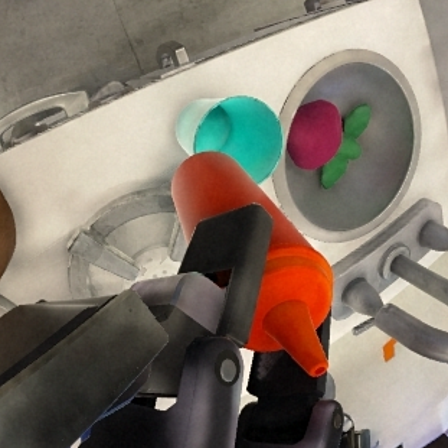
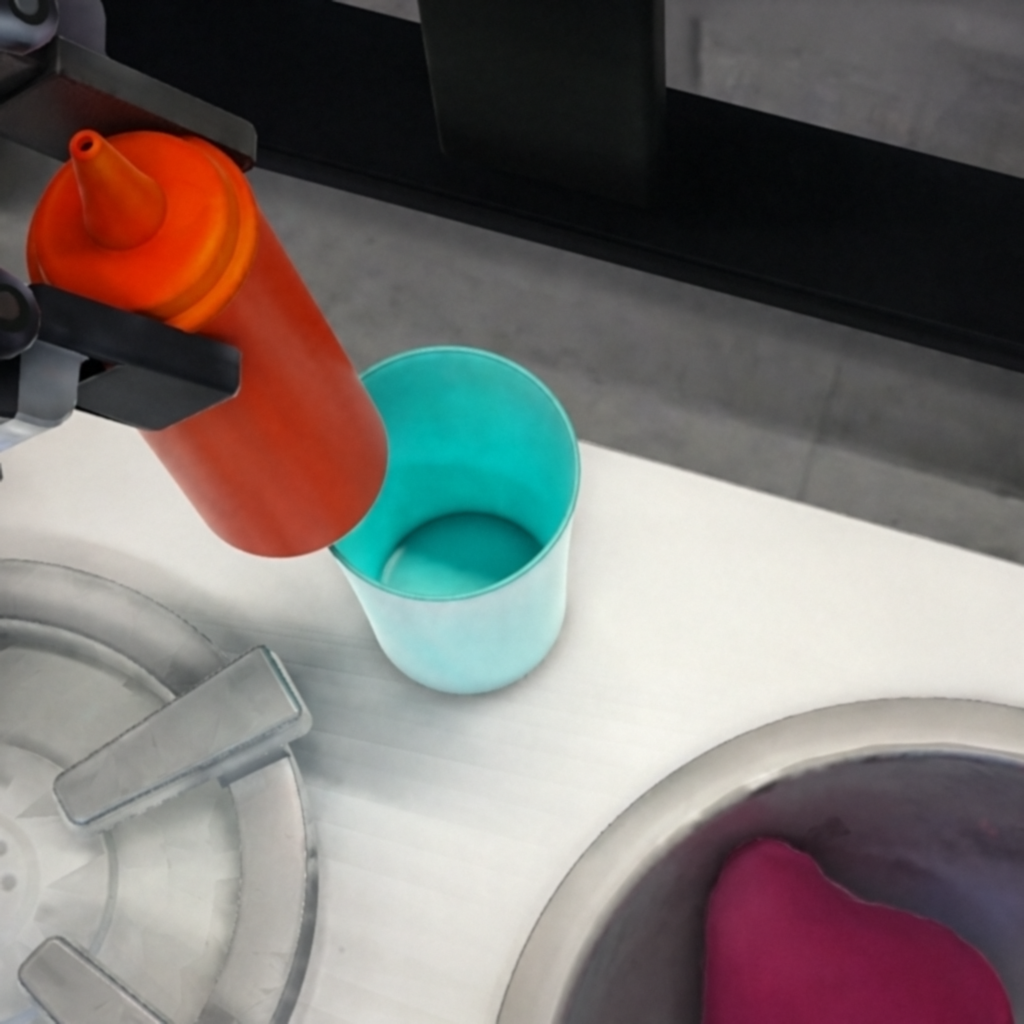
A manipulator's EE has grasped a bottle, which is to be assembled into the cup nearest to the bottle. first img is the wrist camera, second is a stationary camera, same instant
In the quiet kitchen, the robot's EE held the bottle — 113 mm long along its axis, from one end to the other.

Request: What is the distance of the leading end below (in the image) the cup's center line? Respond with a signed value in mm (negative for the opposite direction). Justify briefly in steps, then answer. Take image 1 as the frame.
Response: Leading end at (208, 186), cup at (240, 144)
Gap along the axis ≈ 6.9 mm
Pushed straight in, it lands at (204, 182)
Its miss has a component of 34.7 px toward the bottom of the picture
Scale that way ≈ 1.99 px/mm
Offset = 34.7 / 1.99 = 17.4 mm
Answer: 17.4
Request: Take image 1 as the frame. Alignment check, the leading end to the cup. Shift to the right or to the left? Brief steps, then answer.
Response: Leading end at (208, 186), cup at (240, 144)
Gap along the axis ≈ 6.9 mm
Pushed straight in, it lands at (204, 182)
Its miss has a component of 36.8 px to the left
Scale that way ≈ 1.93 px/mm
Offset = 36.8 / 1.93 = 19.1 mm
Answer: Right
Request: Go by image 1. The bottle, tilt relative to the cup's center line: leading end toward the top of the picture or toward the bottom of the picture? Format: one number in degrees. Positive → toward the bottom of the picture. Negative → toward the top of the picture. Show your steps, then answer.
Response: Leading end at (208, 186)
50 mm back along its center line: (238, 237)
If it were straight, that would be at (250, 225)
The difference has a component of 10.2 px toward the bottom of the picture
At about 2.61 px/mm, that's 10.2 / 2.61 = 3.9 mm
Its back end leans asin(3.9 / 50) = 4° that way, so its leading end points toward the top of the picture
Answer: -4
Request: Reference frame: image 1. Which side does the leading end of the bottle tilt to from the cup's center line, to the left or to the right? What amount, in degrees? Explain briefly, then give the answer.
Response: Leading end at (208, 186)
50 mm back along its center line: (238, 237)
If it were straight, that would be at (250, 225)
The difference has a component of 12.2 px to the left
At about 2.71 px/mm, that's 12.2 / 2.71 = 4.5 mm
Its back end leans asin(4.5 / 50) = 5° that way, so its leading end points to the right
Answer: 5 deg right
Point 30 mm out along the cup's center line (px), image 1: (267, 156)
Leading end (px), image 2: (289, 464)
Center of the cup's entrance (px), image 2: (442, 470)
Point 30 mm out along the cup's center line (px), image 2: (428, 400)
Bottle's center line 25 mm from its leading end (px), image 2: (252, 406)
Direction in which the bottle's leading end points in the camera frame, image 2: [0.17, 0.36, 0.92]
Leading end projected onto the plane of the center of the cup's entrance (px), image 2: (294, 479)
